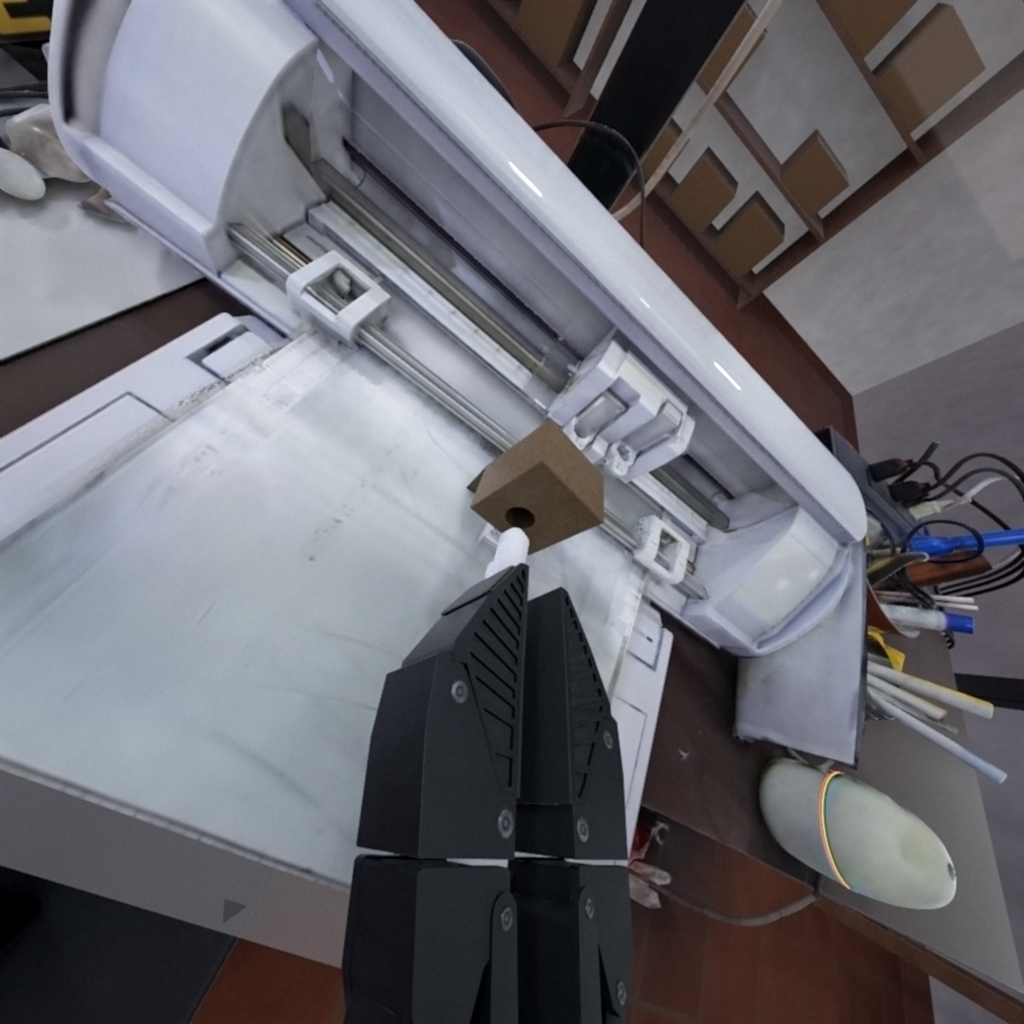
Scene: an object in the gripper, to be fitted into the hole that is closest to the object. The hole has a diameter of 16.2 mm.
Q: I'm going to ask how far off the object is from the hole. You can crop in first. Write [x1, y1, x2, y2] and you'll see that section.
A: [450, 460, 560, 570]
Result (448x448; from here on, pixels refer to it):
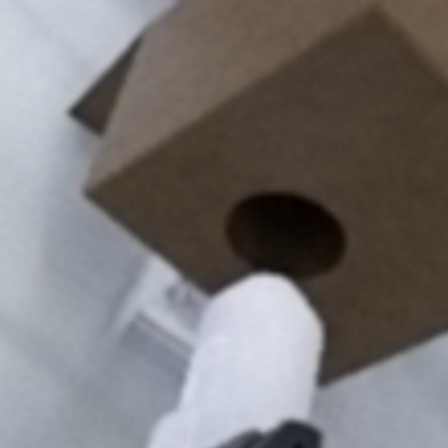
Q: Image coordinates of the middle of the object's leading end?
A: (270, 289)
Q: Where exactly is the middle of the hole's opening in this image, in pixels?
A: (285, 236)
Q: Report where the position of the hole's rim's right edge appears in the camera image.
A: (346, 251)
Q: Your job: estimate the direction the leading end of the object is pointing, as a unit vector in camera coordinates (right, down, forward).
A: [0.19, -0.79, 0.59]
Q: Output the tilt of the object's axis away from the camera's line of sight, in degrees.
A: 57
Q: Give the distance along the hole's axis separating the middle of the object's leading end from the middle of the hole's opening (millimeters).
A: 14.7
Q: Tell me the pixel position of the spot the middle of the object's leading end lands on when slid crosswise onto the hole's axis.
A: (264, 322)
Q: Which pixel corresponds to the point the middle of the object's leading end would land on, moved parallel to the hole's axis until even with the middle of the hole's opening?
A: (291, 203)
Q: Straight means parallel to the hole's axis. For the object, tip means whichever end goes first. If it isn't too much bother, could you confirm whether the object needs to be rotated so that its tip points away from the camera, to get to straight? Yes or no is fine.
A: Yes
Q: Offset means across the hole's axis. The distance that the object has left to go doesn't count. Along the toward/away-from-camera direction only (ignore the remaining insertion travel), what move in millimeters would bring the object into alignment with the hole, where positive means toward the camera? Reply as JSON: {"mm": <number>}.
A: {"mm": -6.2}
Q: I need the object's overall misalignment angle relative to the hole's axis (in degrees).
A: 8
